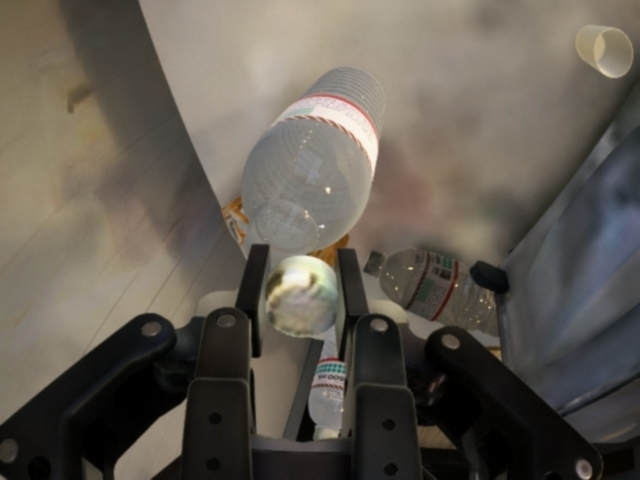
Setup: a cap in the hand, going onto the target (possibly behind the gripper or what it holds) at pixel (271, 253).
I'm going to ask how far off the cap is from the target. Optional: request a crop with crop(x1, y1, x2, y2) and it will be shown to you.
crop(150, 190, 400, 440)
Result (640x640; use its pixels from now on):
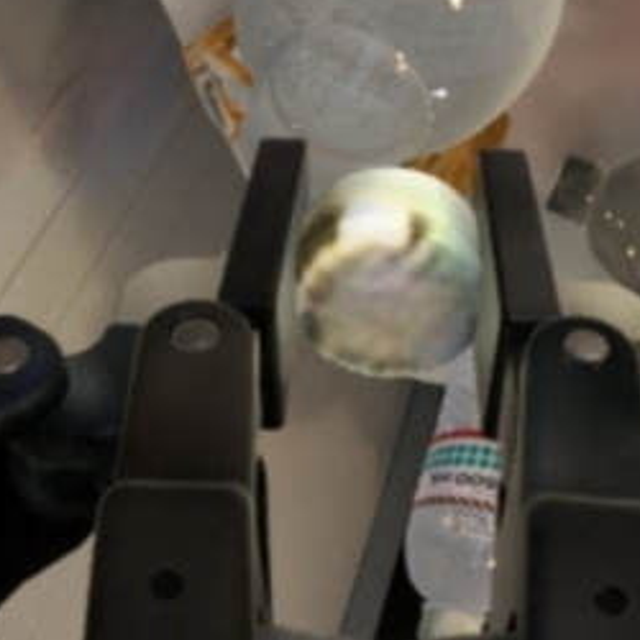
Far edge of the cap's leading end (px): [363, 320]
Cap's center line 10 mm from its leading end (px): [388, 290]
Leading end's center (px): [390, 250]
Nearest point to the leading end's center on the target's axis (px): [294, 198]
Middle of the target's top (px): [311, 161]
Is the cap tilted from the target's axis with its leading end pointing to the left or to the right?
Left
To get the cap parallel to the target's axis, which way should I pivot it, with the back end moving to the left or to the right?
Left
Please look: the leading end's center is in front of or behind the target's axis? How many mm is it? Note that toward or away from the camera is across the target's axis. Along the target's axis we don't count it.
Behind, 2.6 mm
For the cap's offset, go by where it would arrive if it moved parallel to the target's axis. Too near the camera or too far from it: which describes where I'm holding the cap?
Too far from it.
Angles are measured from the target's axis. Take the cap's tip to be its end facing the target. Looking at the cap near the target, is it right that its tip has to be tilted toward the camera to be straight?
Yes
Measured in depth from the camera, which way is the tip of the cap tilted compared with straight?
Away from the camera
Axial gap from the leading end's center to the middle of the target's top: 7.7 mm
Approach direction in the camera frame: [0.23, -0.66, 0.71]
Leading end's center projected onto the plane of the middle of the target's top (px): [404, 212]
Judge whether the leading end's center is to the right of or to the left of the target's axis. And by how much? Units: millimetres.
Right, 15.7 mm
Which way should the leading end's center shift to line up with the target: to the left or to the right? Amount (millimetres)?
Left, 15.7 mm
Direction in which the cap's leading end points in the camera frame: [-0.03, -0.40, 0.91]
